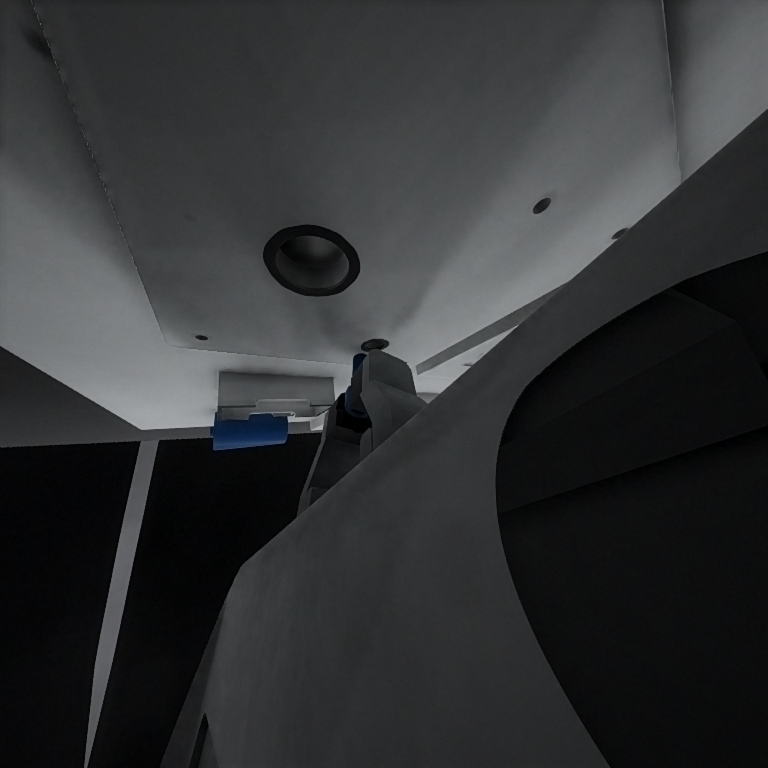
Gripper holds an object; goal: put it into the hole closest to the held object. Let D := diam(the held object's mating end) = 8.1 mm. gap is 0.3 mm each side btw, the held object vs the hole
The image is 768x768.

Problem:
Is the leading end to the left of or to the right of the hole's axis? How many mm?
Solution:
left, 6.8 mm

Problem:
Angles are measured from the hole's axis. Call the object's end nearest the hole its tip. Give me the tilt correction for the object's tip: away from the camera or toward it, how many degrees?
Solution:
Toward the camera, 27.6°

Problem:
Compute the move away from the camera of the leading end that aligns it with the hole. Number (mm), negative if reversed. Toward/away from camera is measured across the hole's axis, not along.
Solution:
-5.1
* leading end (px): [361, 359]
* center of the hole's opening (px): [374, 345]
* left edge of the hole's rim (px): [364, 346]
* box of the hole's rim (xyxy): [364, 340, 384, 349]
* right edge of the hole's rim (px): [384, 344]
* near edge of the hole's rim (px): [374, 341]
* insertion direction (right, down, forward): [-0.15, -0.95, 0.27]
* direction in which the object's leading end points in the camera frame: [-0.06, -0.72, 0.69]
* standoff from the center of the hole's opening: 3.8 mm
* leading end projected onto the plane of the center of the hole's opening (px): [360, 352]
